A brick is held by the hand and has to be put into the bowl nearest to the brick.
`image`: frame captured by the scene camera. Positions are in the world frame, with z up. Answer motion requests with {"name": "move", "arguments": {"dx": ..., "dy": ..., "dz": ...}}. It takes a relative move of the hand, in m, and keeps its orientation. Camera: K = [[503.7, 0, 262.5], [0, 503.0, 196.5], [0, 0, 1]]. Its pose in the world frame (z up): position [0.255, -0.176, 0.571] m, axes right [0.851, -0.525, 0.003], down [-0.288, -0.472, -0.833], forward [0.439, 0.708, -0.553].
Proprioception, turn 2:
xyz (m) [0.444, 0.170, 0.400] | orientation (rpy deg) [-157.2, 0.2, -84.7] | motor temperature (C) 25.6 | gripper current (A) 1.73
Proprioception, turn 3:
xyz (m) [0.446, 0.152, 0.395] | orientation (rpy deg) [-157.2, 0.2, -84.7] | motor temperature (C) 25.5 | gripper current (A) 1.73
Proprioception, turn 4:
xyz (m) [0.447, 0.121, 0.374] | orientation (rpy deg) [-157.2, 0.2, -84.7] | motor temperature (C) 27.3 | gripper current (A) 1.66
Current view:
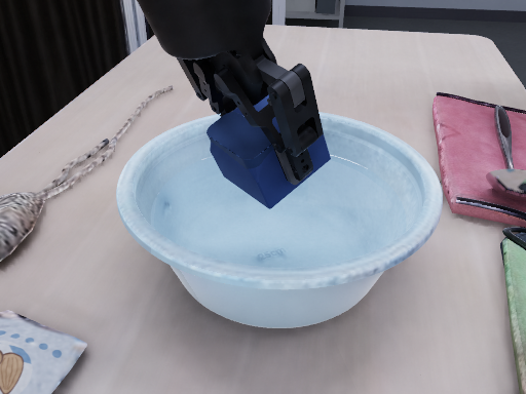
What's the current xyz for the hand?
[0.447, 0.121, 0.374]

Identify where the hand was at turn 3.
[0.446, 0.152, 0.395]
